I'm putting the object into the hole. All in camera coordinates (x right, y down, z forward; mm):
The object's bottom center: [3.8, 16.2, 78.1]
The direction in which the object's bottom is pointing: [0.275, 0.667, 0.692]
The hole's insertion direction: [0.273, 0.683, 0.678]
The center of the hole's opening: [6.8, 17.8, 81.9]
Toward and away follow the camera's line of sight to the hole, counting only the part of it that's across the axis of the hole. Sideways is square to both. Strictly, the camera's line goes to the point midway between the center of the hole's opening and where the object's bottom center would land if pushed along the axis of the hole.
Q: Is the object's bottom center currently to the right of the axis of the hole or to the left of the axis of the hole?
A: Left
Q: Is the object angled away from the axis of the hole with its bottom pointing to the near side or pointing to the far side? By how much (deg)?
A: Far side, 1 degree
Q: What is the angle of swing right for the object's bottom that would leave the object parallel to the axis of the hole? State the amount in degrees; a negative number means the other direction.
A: 0
